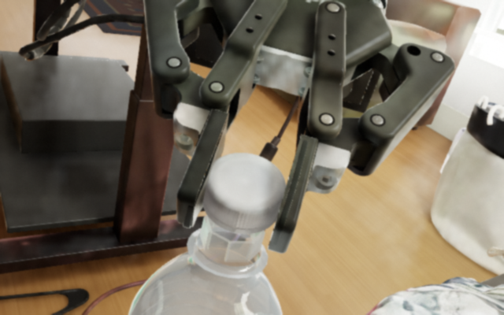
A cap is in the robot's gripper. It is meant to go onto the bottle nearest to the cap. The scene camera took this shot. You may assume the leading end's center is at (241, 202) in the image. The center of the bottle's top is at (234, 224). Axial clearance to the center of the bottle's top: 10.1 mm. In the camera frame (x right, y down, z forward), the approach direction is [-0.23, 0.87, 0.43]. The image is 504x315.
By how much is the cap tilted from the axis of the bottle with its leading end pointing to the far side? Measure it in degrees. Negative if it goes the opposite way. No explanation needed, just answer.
19
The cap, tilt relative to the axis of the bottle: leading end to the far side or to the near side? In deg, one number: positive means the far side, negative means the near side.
19
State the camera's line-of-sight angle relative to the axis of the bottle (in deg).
56°
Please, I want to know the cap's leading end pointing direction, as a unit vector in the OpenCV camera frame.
[-0.16, 0.70, 0.69]
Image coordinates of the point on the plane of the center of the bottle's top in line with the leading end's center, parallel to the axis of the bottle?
(235, 224)
